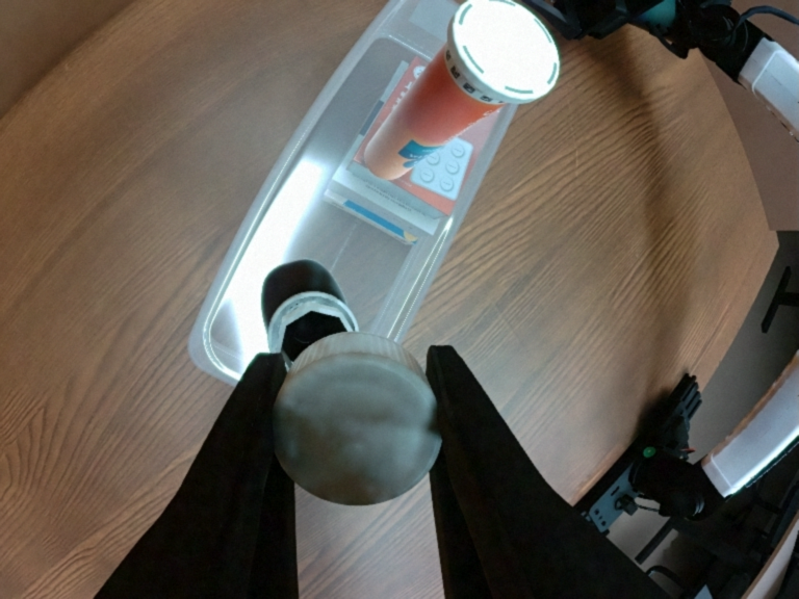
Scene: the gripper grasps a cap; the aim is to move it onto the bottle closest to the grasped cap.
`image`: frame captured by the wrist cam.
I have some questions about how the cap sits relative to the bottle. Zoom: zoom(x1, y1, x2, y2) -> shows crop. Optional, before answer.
zoom(190, 260, 440, 510)
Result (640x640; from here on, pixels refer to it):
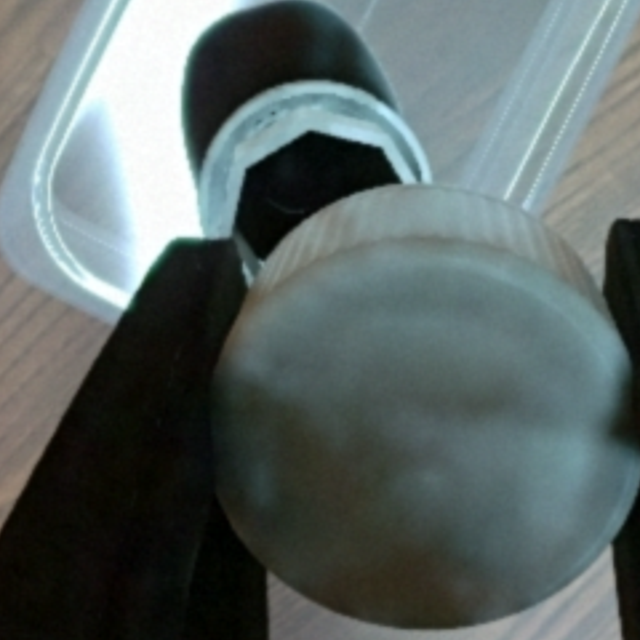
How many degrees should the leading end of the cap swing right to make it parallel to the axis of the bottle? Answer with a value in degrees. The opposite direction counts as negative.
-10
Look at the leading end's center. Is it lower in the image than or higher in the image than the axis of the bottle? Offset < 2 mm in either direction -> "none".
Lower
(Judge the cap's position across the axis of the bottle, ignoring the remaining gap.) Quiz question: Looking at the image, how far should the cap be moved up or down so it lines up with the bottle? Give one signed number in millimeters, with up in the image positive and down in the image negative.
+4 mm
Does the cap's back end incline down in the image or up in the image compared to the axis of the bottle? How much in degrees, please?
Down, 1°
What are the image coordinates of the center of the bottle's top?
[324, 224]
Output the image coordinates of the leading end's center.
[425, 368]
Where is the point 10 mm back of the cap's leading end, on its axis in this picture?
[425, 422]
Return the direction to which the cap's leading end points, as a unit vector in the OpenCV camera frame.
[-0.10, -0.12, 0.99]
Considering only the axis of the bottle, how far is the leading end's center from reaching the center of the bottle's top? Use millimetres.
Unclear from nearly end-on: roughly 31 to 44 mm. A side view would settle it.
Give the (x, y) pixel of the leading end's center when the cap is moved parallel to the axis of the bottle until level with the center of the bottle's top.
[368, 255]
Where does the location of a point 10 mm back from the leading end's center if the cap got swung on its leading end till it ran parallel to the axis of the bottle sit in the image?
[450, 417]
